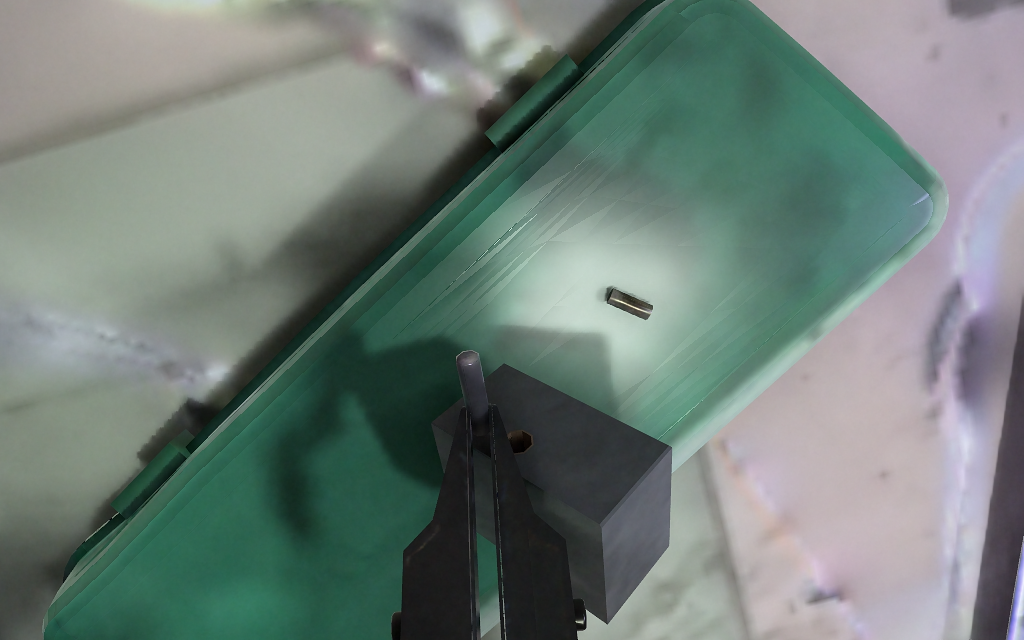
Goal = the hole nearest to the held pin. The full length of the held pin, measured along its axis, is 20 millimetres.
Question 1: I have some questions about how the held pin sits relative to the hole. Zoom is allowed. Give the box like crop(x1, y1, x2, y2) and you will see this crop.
crop(410, 300, 570, 460)
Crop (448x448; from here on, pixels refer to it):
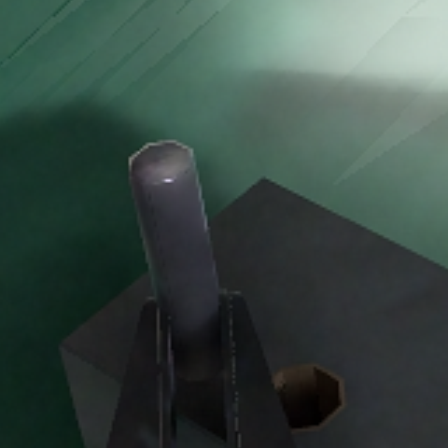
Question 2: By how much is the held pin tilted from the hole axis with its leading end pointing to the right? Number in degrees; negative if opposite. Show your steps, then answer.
Leading end at (201, 360)
10 mm back along its center line: (181, 263)
If it were straight, that would be at (181, 263)
The difference has a component of 0.9 px to the left
At about 13.81 px/mm, that's 0.9 / 13.81 = 0.1 mm
Its back end leans asin(0.1 / 10) = 1° that way, so its leading end points to the right
So: 1
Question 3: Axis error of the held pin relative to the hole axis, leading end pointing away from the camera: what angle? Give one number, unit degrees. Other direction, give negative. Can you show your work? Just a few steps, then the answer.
Leading end at (201, 360)
10 mm back along its center line: (181, 263)
If it were straight, that would be at (181, 263)
The difference has a component of 0.3 px nearer to the camera
At about 9.29 px/mm, that's 0.3 / 9.29 = 0.0 mm
Its back end leans asin(0.0 / 10) = 0° that way
So: 0
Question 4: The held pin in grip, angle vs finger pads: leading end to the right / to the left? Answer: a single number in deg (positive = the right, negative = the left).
6
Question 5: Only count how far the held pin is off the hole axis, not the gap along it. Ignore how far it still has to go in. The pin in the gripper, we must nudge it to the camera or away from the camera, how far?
To the camera, 1.6 mm.
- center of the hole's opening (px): (299, 397)
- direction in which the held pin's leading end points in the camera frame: [0.12, 0.79, 0.60]
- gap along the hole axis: 4.2 mm
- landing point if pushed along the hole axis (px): (208, 399)
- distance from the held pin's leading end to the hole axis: 7.0 mm
